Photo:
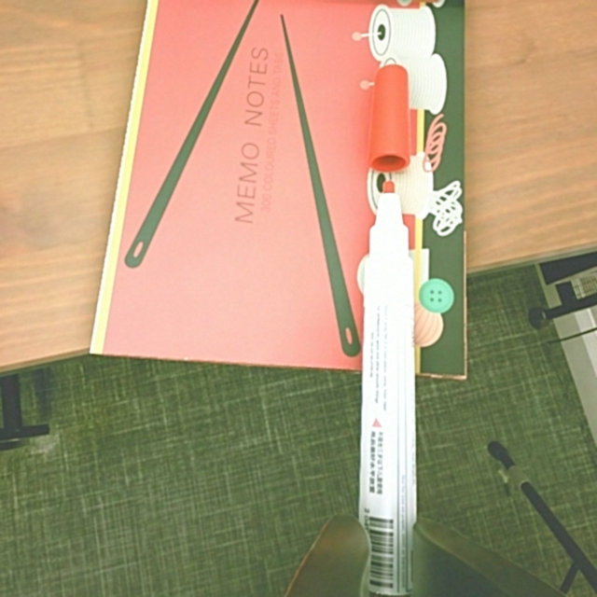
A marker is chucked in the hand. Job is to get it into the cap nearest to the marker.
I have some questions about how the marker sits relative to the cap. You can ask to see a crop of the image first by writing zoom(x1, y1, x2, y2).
zoom(300, 120, 470, 290)
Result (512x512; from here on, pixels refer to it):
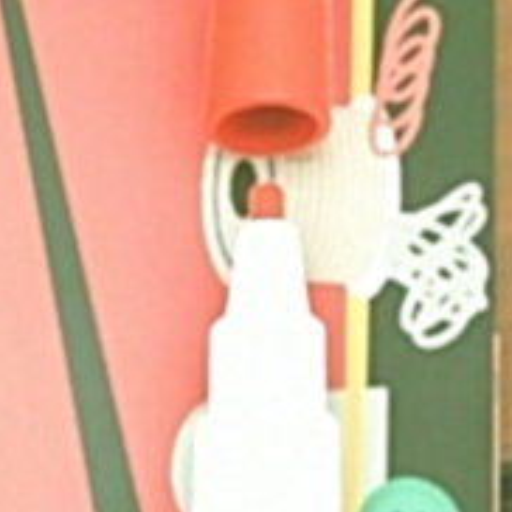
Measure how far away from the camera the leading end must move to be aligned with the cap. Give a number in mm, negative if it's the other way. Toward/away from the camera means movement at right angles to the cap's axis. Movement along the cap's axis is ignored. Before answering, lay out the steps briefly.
Leading end at [268, 186], cap at [266, 129]
Gap along the axis ≈ 9.0 mm
Pushed straight in, it lands at [270, 113]
Its miss has a component of 15.5 px towards the camera
Scale that way ≈ 4.09 px/mm
Offset = 15.5 / 4.09 = 3.8 mm
Answer: 3.8
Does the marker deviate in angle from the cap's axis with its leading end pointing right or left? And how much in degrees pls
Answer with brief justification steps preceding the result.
Leading end at [268, 186]
30 mm back along its center line: [265, 435]
If it were straight, that would be at [260, 440]
The difference has a component of 5.5 px right
At about 9.27 px/mm, that's 5.5 / 9.27 = 0.6 mm
Its tail end leans asin(0.6 / 30) = 1° that way, so its leading end points left
Answer: left, 1°
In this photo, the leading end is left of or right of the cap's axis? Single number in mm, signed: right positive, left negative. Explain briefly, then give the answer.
Leading end at [268, 186], cap at [266, 129]
Gap along the axis ≈ 9.0 mm
Pushed straight in, it lands at [270, 113]
Its miss has a component of 3.1 px right
Scale that way ≈ 8.72 px/mm
Offset = 3.1 / 8.72 = 0.4 mm
Answer: 0.4
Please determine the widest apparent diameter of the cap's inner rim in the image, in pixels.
105 px
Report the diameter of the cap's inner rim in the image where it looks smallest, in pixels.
49 px
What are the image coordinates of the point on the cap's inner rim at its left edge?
[214, 130]
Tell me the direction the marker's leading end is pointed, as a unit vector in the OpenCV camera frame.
[0.06, -0.97, 0.24]
